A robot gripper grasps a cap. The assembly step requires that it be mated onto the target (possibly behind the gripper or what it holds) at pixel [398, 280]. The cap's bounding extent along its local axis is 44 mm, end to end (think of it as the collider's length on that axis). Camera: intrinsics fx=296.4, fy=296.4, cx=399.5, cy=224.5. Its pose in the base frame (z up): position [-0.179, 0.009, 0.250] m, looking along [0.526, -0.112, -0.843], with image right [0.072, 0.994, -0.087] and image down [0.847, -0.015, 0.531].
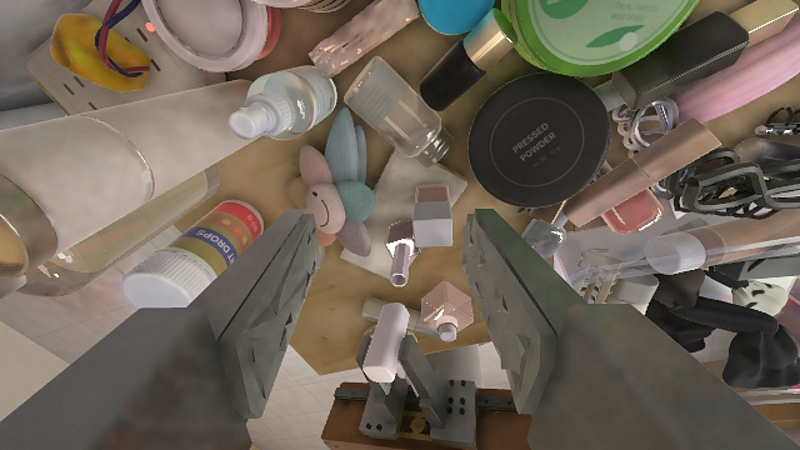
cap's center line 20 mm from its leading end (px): (388, 337)
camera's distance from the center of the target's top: 23.2 cm
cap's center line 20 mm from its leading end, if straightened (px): (393, 336)
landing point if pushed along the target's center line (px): (400, 275)
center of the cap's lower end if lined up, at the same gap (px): (393, 316)
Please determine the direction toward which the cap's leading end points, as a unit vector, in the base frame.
[-0.04, 0.14, -0.99]
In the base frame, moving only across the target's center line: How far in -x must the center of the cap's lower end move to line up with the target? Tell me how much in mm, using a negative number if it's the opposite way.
-5.0
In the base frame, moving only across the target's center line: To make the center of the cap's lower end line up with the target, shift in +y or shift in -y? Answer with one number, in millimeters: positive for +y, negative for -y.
-2.0
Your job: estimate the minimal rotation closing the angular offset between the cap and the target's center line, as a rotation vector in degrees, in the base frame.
[-8, -3, 0]
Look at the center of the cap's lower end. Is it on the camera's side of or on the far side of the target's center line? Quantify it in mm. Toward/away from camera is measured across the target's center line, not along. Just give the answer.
5.2 mm to the camera's side
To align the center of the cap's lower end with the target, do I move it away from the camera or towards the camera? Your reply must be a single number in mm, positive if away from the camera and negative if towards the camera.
5.2
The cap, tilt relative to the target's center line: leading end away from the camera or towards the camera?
towards
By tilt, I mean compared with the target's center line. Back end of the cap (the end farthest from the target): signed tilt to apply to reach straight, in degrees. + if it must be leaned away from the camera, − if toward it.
-4°
